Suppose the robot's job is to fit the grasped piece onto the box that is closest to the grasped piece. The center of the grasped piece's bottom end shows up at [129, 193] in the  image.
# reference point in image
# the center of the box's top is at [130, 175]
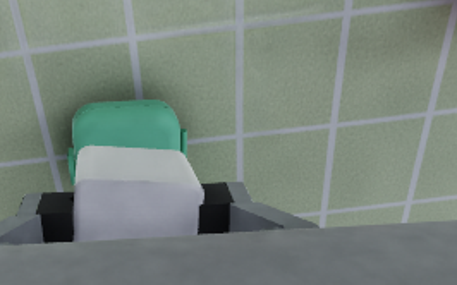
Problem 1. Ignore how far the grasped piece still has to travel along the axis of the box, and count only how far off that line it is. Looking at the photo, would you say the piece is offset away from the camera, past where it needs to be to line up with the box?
No

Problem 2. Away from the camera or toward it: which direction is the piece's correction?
Away from the camera.

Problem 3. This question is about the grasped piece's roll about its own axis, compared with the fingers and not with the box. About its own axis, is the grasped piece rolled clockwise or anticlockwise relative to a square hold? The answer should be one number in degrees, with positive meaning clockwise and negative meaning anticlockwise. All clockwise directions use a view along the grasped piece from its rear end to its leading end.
7

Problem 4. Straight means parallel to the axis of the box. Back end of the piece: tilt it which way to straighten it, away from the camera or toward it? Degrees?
Away from the camera, 11°

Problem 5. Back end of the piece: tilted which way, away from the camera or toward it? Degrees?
Toward the camera, 11°

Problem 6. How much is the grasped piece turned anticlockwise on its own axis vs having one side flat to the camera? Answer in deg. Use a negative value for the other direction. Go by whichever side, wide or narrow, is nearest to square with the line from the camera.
-5

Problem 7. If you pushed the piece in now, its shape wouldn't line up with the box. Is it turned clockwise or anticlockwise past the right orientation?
It's turned clockwise past it.

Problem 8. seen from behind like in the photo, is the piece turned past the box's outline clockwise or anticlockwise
clockwise

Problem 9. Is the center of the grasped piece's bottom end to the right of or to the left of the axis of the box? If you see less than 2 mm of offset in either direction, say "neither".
neither
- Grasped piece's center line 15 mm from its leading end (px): [129, 216]
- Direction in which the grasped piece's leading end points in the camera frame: [-0.03, -0.43, 0.90]
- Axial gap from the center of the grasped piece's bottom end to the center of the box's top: 32 mm
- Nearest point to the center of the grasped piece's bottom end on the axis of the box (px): [134, 231]
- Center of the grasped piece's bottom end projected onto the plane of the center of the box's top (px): [125, 140]
